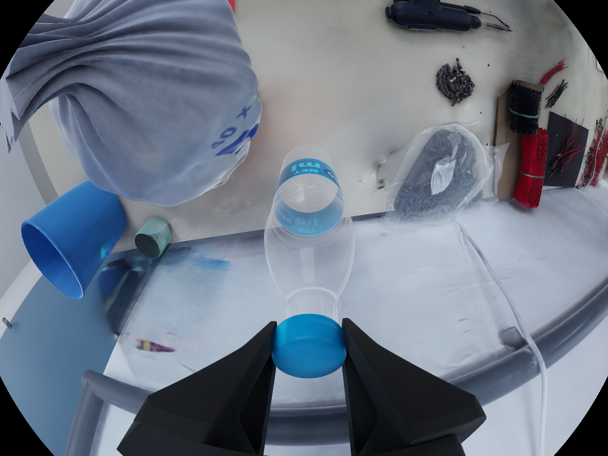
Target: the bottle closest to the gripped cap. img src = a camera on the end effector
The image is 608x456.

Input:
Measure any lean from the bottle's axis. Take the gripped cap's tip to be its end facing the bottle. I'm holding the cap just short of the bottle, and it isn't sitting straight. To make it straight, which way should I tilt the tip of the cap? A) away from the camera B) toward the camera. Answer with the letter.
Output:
B

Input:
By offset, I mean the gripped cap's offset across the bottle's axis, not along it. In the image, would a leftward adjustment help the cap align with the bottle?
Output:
No

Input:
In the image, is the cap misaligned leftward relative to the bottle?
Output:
Yes

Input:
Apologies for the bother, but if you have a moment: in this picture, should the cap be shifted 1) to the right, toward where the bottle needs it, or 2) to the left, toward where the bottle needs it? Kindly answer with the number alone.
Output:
1
